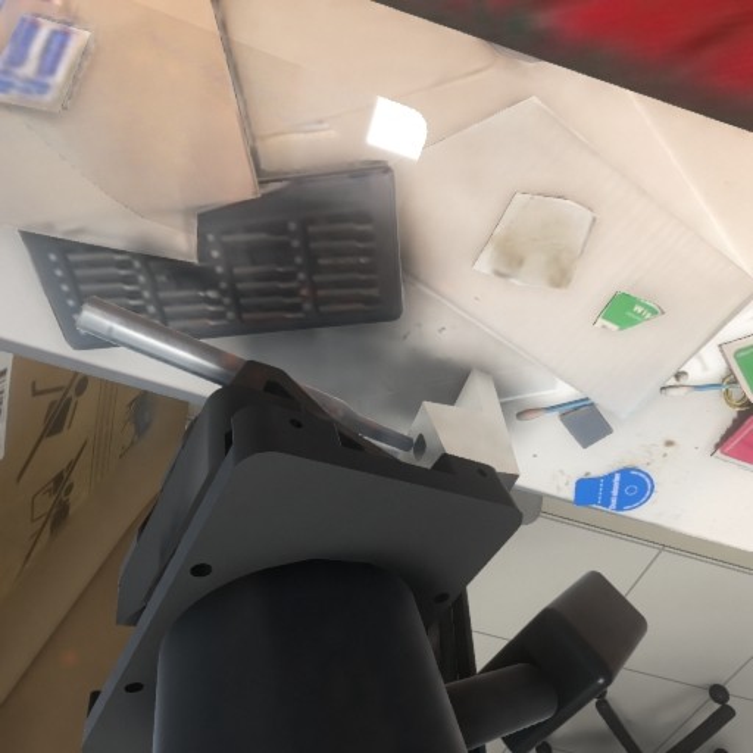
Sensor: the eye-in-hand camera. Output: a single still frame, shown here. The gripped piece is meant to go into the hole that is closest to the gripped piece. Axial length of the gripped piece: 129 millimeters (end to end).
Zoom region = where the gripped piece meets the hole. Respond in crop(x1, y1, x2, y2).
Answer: crop(310, 360, 460, 510)
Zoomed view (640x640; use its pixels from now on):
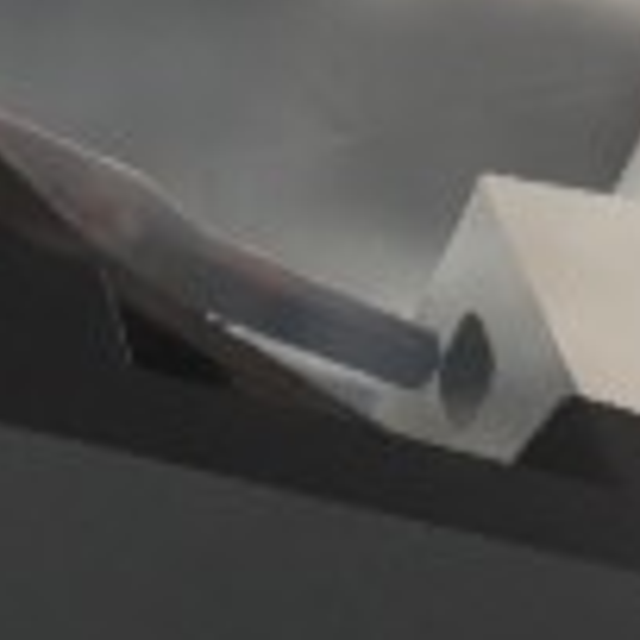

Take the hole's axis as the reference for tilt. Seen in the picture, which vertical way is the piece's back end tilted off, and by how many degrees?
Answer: Up, 13°

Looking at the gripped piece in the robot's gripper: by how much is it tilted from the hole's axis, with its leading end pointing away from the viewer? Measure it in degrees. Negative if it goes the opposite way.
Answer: -1

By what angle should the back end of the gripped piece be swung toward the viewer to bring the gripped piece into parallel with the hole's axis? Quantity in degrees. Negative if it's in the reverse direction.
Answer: +1

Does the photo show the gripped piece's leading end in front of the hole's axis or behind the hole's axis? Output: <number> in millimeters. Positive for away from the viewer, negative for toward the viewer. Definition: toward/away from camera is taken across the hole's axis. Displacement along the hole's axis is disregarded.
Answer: +1.6
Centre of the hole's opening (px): [465, 371]
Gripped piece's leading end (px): [431, 365]
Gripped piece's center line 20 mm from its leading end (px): [245, 288]
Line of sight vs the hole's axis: 64 degrees
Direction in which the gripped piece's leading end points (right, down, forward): [0.87, 0.39, 0.31]
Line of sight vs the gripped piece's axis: 66 degrees
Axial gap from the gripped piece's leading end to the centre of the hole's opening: 2.9 mm
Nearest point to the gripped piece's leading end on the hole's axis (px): [438, 367]
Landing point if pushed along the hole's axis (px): [458, 369]
